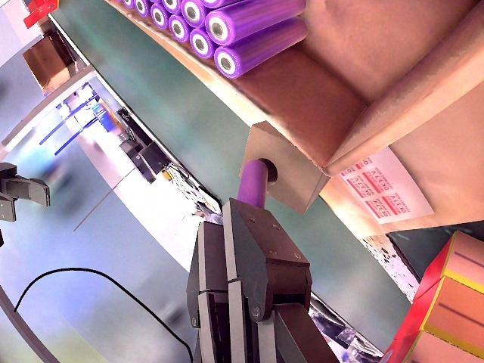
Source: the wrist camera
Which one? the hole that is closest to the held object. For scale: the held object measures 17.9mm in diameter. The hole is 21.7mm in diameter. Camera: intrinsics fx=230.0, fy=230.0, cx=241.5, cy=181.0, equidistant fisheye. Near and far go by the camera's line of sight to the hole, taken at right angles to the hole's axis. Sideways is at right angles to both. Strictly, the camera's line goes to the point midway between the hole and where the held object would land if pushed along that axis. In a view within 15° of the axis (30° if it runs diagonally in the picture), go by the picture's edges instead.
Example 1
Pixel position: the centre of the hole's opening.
[264, 172]
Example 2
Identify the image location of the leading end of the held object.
[255, 169]
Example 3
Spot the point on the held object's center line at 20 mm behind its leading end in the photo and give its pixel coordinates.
[252, 187]
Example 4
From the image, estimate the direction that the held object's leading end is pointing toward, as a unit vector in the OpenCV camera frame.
[0.14, -0.64, 0.76]
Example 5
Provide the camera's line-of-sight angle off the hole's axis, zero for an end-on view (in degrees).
37
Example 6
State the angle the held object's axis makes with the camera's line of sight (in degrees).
37
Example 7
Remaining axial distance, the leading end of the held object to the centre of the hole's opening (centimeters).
0.54 cm
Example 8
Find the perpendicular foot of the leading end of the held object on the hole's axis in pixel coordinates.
[260, 174]
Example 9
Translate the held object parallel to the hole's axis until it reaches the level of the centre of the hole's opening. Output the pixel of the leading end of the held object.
[259, 167]
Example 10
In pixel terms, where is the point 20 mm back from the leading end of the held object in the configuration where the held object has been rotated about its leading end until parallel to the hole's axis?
[239, 179]
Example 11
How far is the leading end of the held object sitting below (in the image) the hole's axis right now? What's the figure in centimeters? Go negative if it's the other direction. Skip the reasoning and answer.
-0.52
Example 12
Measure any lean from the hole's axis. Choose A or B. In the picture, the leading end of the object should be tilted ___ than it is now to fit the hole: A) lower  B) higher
A
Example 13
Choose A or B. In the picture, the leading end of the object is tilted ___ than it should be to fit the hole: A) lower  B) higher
B
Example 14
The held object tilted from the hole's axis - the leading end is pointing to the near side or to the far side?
Far side
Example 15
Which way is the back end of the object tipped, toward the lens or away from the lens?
Toward the lens
